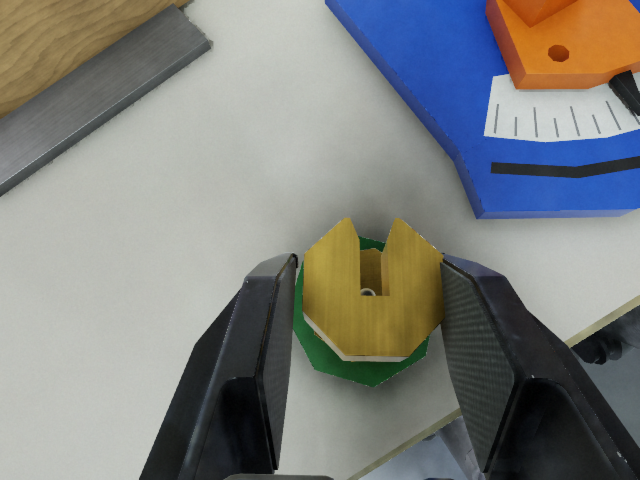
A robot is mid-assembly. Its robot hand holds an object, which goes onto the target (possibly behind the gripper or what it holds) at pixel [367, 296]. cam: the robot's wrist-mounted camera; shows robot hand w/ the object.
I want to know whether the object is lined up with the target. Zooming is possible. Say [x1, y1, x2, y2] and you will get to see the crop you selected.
[250, 190, 450, 390]
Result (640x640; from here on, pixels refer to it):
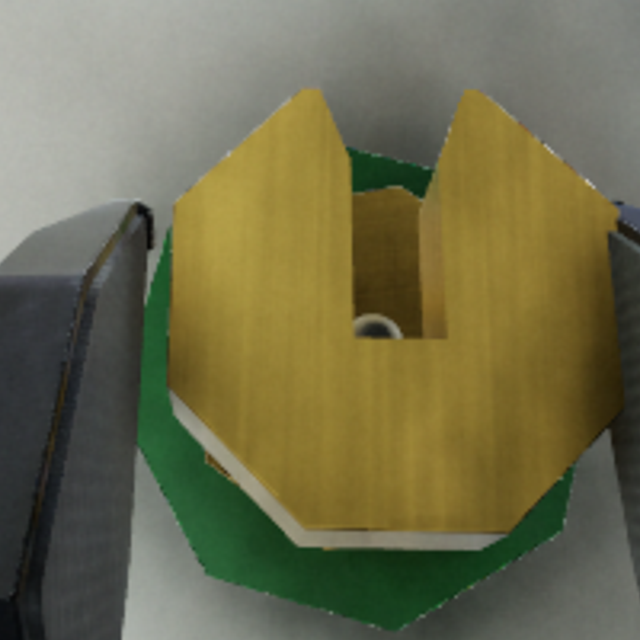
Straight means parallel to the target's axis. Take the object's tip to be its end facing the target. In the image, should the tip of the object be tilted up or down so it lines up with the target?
up
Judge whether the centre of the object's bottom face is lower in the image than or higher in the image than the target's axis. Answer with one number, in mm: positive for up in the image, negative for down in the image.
-0.1
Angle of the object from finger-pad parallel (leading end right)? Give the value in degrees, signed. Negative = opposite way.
-1
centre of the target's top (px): (375, 339)
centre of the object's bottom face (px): (382, 335)
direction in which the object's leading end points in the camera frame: [0.02, 0.38, 0.92]
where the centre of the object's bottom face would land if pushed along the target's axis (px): (379, 340)
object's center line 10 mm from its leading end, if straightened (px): (390, 319)
